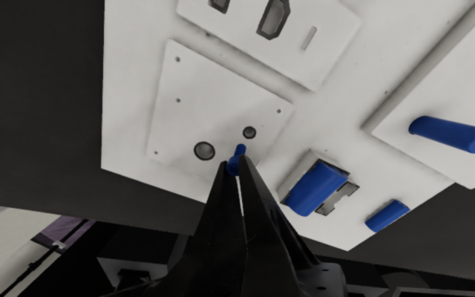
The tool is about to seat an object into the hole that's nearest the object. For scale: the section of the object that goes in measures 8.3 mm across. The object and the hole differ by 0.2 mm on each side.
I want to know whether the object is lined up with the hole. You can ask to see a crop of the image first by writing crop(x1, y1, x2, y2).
crop(190, 100, 290, 200)
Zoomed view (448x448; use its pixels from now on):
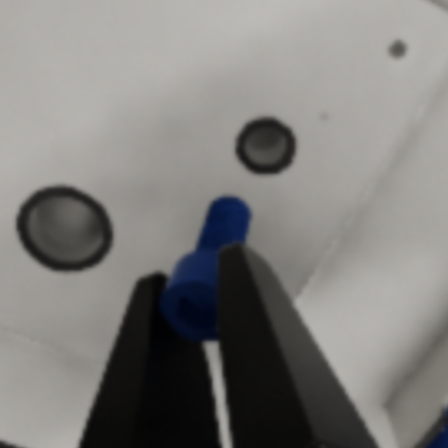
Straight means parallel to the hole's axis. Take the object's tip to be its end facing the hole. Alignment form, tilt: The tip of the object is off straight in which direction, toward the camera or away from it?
The tip is off straight by 6° toward the camera.
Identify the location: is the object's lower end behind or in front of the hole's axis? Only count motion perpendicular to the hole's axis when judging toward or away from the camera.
Behind
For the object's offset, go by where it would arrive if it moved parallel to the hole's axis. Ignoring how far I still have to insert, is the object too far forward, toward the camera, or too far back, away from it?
It's too far back.
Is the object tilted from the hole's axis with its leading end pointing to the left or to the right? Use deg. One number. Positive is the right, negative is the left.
+10
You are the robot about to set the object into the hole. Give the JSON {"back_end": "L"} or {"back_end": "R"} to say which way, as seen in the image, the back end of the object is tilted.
{"back_end": "L"}
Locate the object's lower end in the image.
[230, 212]
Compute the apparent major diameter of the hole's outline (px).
42
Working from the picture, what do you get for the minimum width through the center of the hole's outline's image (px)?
39
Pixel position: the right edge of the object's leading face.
[251, 212]
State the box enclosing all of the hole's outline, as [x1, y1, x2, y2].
[244, 127, 286, 166]
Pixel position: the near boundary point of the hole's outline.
[264, 127]
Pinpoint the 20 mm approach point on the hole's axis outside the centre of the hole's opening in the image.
[271, 187]
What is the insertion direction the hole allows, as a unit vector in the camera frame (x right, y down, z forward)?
[0.02, -0.46, 0.89]
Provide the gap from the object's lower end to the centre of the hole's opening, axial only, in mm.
16
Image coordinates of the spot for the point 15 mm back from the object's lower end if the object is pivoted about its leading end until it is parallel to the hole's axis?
[230, 251]
